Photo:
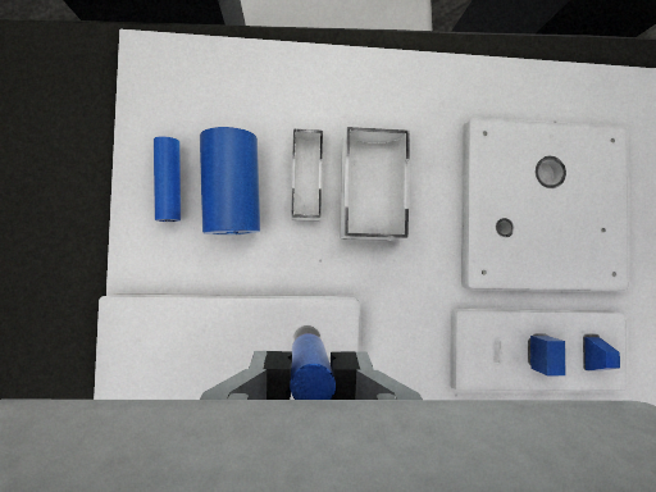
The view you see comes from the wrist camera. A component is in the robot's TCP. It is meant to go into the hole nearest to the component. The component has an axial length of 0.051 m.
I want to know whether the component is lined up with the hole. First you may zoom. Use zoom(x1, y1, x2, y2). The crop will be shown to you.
zoom(200, 280, 330, 410)
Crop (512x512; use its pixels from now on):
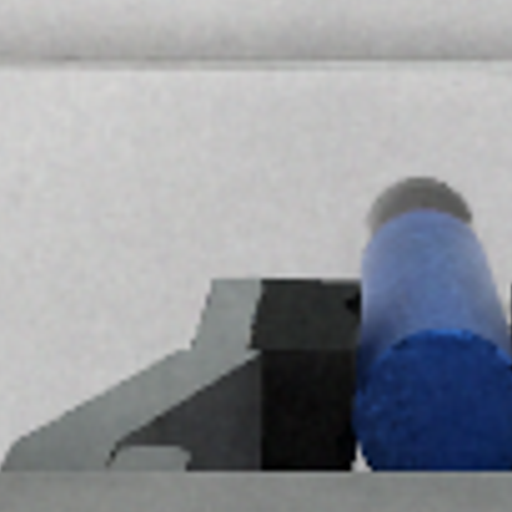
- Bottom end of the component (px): [424, 272]
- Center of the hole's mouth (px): [419, 234]
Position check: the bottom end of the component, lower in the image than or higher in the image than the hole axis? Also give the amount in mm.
Higher, 4 mm
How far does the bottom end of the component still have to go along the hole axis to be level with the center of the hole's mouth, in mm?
Hard to tell when looking along the axis: about 26 to 50 mm. A side view would settle it.
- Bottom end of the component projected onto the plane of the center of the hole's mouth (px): [415, 207]
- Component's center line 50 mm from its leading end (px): [441, 416]
